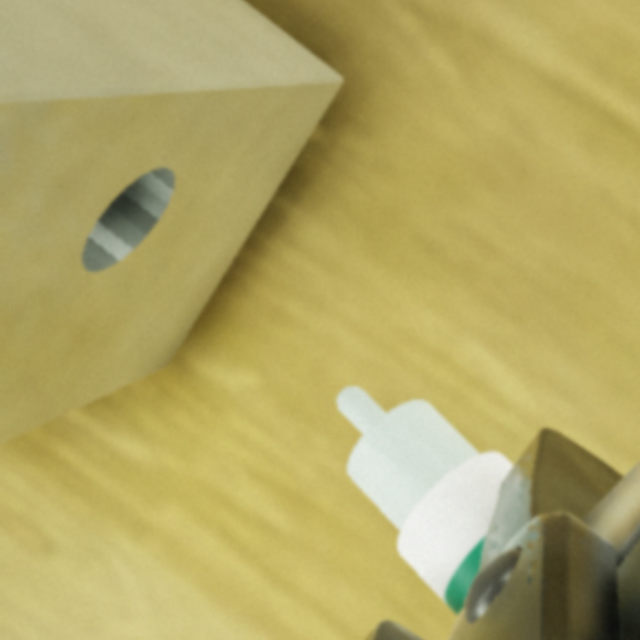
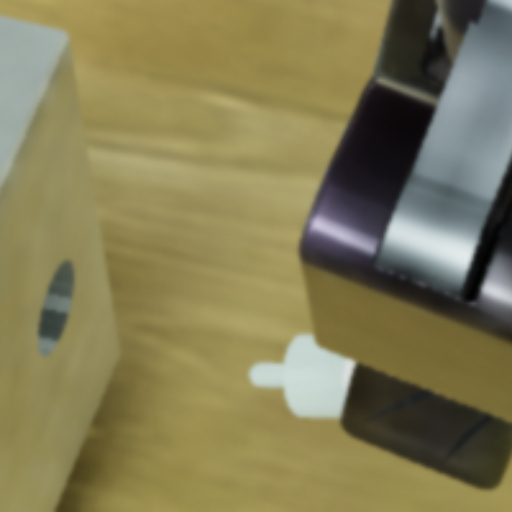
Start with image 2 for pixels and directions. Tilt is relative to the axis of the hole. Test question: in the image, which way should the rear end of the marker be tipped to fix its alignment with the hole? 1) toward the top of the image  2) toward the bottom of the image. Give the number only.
2
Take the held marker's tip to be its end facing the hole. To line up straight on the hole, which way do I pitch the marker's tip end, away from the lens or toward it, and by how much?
Toward the lens, 17°
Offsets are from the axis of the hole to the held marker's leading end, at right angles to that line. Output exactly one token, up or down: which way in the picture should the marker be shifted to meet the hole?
up
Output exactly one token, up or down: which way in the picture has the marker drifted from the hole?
down
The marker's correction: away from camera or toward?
Toward the camera.
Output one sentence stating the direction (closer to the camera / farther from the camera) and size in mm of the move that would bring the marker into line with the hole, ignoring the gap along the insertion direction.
Move it 0.8 mm closer to the camera.
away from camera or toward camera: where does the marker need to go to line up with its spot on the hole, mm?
toward camera, 0.8 mm
